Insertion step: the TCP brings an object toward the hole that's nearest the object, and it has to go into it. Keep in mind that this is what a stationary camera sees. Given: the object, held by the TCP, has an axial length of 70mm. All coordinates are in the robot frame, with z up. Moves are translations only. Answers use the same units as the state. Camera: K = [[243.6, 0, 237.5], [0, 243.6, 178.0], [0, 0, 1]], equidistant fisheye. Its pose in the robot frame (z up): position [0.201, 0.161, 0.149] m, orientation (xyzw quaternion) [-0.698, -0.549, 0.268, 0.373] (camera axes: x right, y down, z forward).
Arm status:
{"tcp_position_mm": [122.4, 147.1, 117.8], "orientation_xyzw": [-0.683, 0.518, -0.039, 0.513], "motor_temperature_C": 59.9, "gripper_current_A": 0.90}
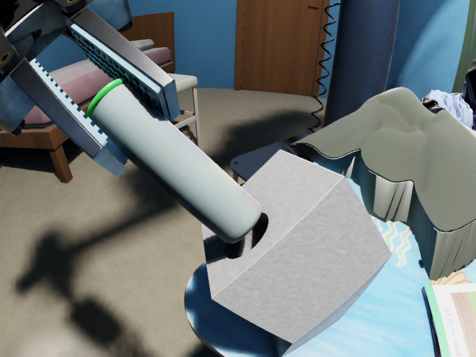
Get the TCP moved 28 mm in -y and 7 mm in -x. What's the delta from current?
[-7.0, -28.0, 0.0]
